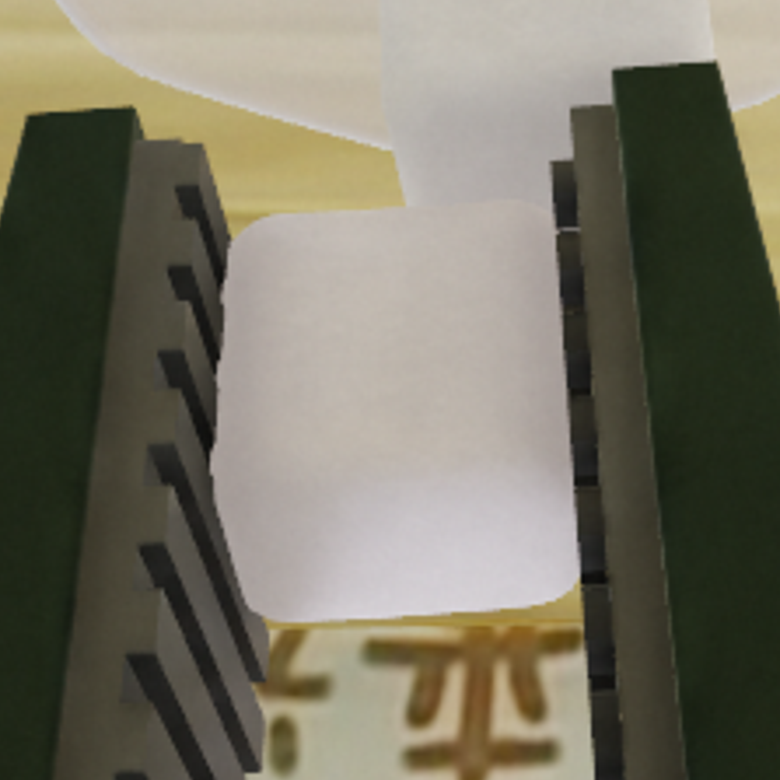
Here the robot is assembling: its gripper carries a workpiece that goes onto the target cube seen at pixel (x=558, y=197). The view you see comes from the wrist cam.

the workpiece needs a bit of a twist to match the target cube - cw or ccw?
ccw

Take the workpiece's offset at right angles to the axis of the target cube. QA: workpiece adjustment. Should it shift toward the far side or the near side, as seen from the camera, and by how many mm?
Near side, 1.6 mm

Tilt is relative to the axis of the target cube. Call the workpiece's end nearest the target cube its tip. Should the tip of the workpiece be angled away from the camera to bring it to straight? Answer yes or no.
no

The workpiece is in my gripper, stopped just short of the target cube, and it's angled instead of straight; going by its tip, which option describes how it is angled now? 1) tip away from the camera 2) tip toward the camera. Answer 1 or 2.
1

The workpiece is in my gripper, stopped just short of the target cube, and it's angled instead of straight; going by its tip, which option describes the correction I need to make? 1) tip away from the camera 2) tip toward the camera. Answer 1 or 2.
2

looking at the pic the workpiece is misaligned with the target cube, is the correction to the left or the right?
to the right

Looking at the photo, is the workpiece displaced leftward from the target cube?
Yes
